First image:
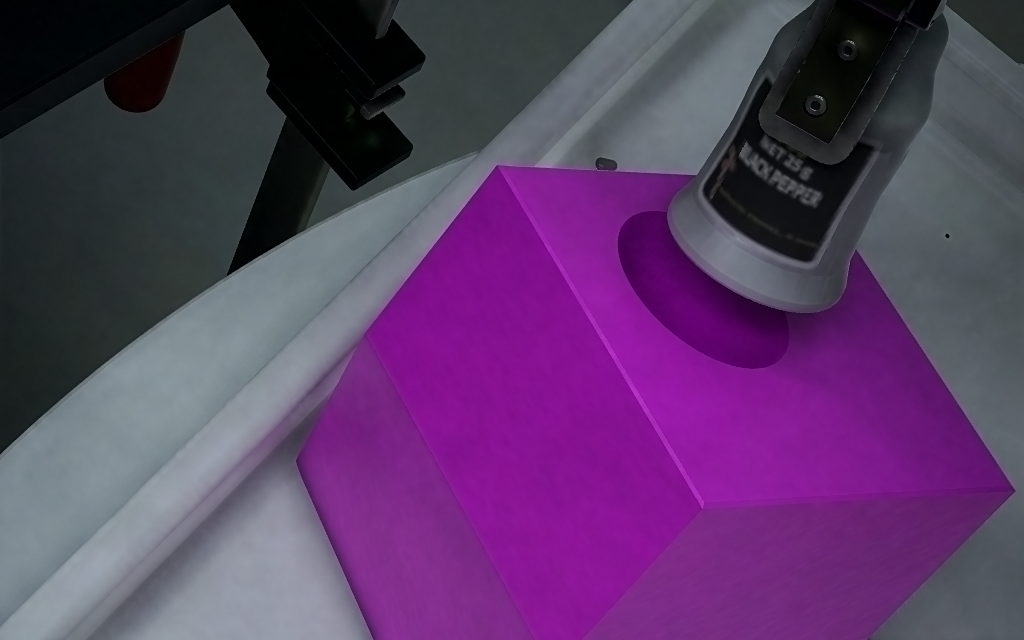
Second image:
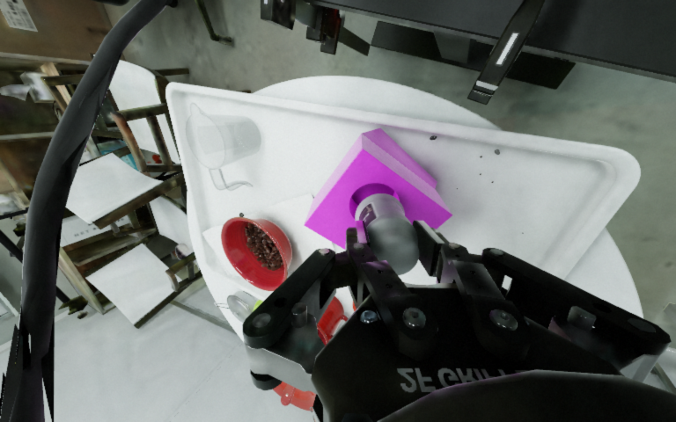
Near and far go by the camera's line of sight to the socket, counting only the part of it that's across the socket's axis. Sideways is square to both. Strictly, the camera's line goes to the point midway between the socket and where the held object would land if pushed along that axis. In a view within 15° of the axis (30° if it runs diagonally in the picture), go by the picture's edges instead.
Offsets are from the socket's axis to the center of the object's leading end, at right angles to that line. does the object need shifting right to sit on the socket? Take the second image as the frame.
no
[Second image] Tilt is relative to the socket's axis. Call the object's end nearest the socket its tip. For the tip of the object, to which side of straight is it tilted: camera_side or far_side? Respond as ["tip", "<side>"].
["tip", "far_side"]
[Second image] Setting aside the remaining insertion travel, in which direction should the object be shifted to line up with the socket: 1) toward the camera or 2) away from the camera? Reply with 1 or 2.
1
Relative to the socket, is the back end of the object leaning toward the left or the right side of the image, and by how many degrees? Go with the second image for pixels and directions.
Toward the right side, 5 degrees
